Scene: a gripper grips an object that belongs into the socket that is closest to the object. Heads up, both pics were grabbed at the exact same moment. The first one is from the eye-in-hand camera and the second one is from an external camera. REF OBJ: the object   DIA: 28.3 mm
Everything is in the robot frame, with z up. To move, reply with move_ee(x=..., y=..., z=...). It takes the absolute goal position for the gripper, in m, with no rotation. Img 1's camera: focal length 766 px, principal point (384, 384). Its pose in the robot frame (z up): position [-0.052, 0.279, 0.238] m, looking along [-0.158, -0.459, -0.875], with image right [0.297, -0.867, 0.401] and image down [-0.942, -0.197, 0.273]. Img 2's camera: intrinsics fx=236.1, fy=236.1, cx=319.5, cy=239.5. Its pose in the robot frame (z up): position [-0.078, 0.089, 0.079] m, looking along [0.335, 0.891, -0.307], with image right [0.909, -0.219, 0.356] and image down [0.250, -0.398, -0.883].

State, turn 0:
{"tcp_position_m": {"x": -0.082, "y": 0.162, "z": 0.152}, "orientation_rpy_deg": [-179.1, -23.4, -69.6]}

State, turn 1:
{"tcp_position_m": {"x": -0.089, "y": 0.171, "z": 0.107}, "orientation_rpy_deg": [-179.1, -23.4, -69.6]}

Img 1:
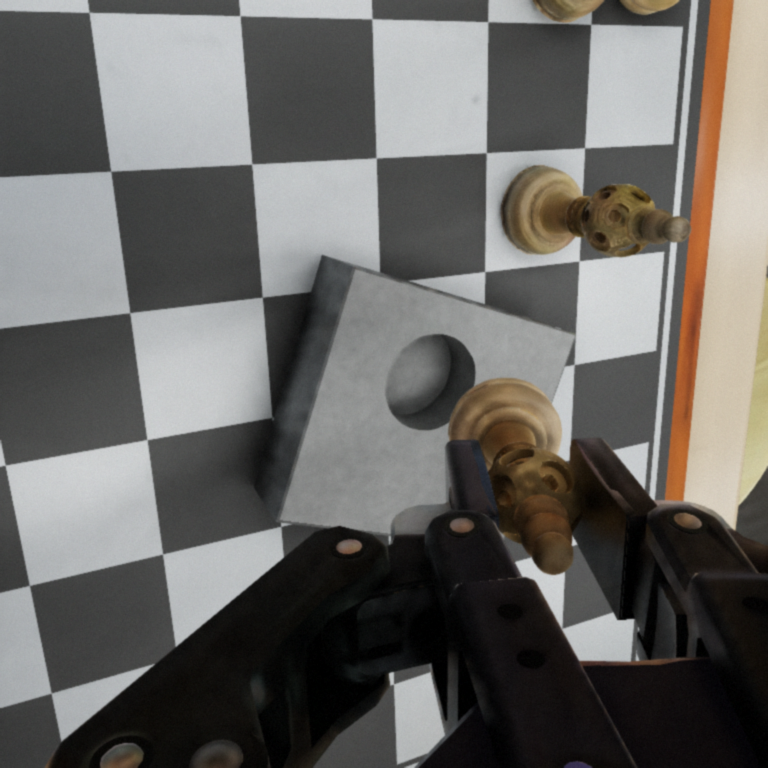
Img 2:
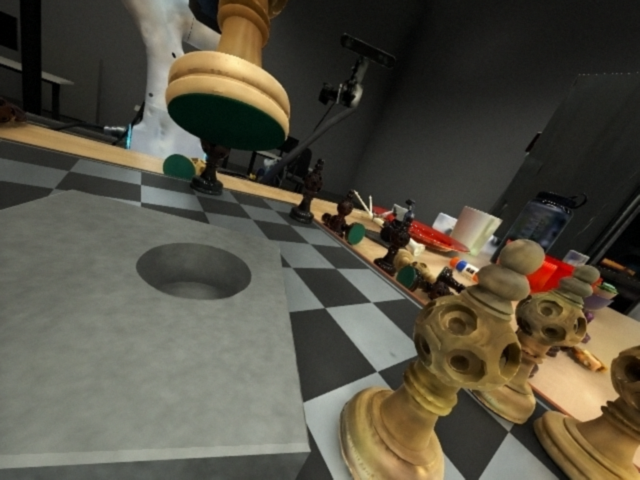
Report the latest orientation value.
[-179.1, -23.4, -69.6]
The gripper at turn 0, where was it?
{"x": -0.082, "y": 0.162, "z": 0.152}
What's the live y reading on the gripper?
0.171
